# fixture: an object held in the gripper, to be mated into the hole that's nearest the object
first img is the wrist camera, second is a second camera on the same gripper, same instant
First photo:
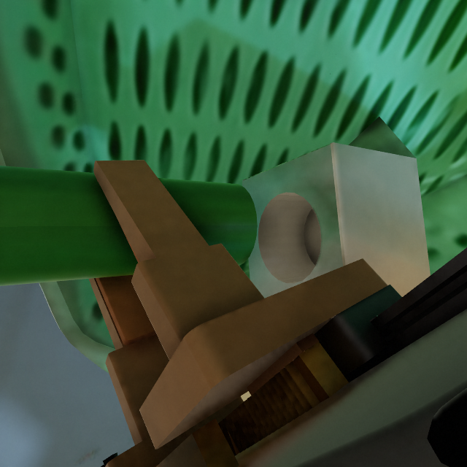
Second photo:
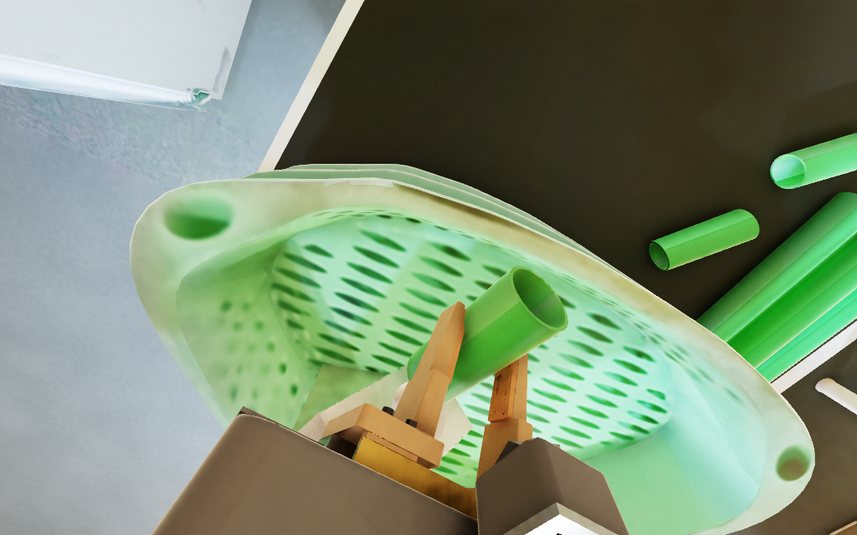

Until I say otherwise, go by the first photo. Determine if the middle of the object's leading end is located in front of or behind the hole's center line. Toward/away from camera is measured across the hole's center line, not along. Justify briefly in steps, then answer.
The first photo: leading end at (232, 225), hole at (286, 237)
The second photo: leading end at (431, 376), hole at (419, 411)
Let g be the gap along the axis, d the offset away from the first photo's camera, and s the offset downward in the first photo
s ≈ -5.3 mm
In the first photo it looks 19.2 mm out along the axis: 0.74 g + 0.68 d + 0.02 s = 19.2
In the second photo it looks -11.9 mm across the axis (down is positive): -1.0 d - 0.02 s = -11.9
Solving: g = 15.1 mm, d = 12.0 mm
Answer: Behind

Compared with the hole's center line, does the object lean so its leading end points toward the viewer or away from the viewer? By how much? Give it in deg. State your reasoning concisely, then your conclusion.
Leading end at (232, 225)
50 mm back along its center line: (85, 225)
If it were straight, that would be at (85, 227)
The difference has a component of 0.5 px away from the viewer
At about 0.61 px/mm, that's 0.5 / 0.61 = 0.8 mm
Its back end leans asin(0.8 / 50) = 1° that way, so its leading end points toward the viewer
Answer: Toward, 1°

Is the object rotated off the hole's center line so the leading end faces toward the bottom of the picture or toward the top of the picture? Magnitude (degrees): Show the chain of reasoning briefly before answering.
Leading end at (232, 225)
50 mm back along its center line: (85, 225)
If it were straight, that would be at (85, 227)
The difference has a component of 1.9 px toward the top of the picture
At about 3.51 px/mm, that's 1.9 / 3.51 = 0.5 mm
Its back end leans asin(0.5 / 50) = 1° that way, so its leading end points toward the bottom of the picture
Answer: Down, 1°
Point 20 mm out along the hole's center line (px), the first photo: (240, 240)
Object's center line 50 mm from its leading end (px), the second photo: (495, 329)
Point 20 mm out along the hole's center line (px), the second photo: (441, 398)
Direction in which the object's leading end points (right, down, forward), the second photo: [-0.55, 0.60, 0.58]
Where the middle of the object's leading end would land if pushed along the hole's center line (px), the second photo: (416, 386)
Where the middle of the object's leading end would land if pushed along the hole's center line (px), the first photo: (264, 224)
